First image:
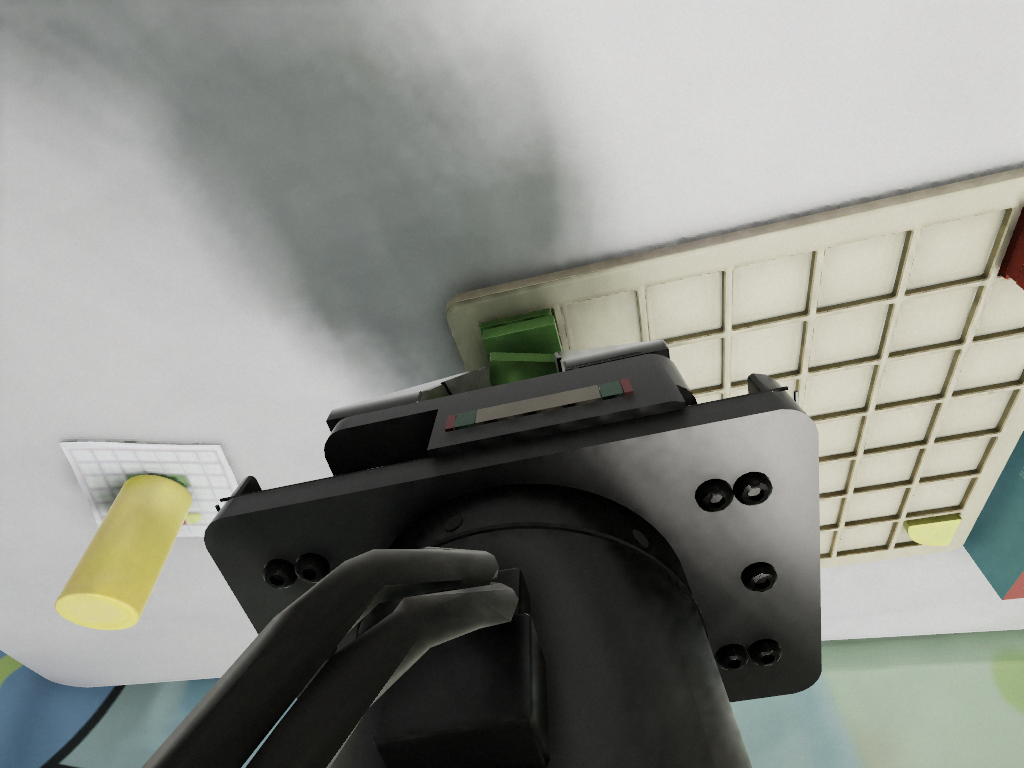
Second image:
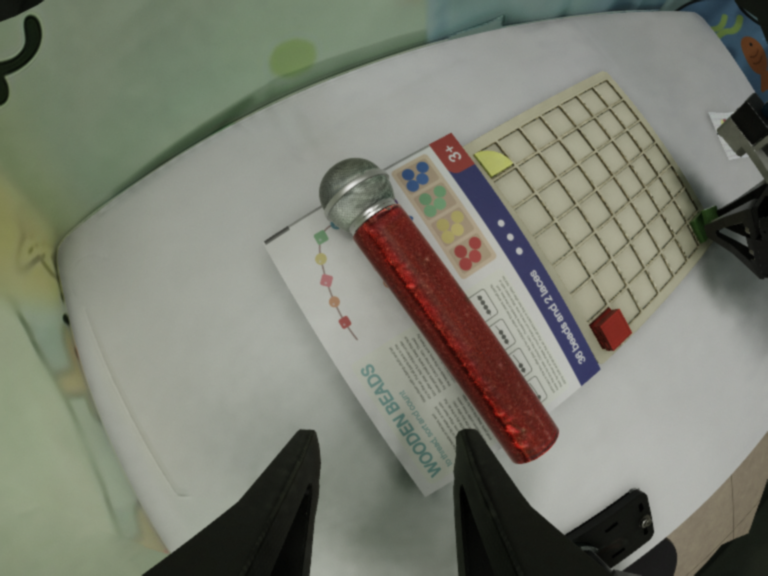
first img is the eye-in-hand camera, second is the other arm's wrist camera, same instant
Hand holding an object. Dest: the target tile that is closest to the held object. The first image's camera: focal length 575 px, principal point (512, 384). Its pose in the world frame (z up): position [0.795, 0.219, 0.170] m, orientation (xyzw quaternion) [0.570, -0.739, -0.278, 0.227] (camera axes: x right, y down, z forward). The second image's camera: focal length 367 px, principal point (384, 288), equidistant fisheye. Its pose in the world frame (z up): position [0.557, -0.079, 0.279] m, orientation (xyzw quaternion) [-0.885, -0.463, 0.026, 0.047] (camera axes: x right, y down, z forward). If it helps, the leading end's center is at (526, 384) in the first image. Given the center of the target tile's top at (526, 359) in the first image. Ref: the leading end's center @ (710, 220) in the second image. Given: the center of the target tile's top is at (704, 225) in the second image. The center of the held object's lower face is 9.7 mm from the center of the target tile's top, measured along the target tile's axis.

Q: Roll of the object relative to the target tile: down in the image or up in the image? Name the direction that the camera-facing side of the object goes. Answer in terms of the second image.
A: Up
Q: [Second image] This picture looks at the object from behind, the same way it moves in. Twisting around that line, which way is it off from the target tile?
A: Clockwise.
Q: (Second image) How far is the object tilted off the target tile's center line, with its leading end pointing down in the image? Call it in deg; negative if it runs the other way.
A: -9
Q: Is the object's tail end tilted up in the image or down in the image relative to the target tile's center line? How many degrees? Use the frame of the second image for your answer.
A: 9° down
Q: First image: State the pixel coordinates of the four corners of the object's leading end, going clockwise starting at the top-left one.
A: (490, 351), (566, 353), (559, 415), (489, 413)
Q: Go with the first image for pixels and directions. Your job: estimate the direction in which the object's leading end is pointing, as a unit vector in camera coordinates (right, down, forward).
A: [-0.01, -0.54, 0.84]
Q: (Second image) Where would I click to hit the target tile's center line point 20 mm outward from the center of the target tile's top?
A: (717, 220)
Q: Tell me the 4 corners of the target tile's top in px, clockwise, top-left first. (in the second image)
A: (703, 209), (714, 230), (705, 242), (694, 221)
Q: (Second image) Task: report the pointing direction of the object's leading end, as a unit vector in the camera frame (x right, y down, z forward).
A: [-0.06, -0.04, 1.00]
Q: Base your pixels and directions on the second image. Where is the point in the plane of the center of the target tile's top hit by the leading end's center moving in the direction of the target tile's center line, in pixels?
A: (703, 222)
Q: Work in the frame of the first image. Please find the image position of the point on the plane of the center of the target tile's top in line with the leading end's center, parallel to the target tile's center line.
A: (525, 366)
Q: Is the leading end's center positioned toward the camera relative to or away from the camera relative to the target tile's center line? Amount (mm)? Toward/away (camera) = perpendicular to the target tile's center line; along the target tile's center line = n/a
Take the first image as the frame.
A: 3.1 mm away
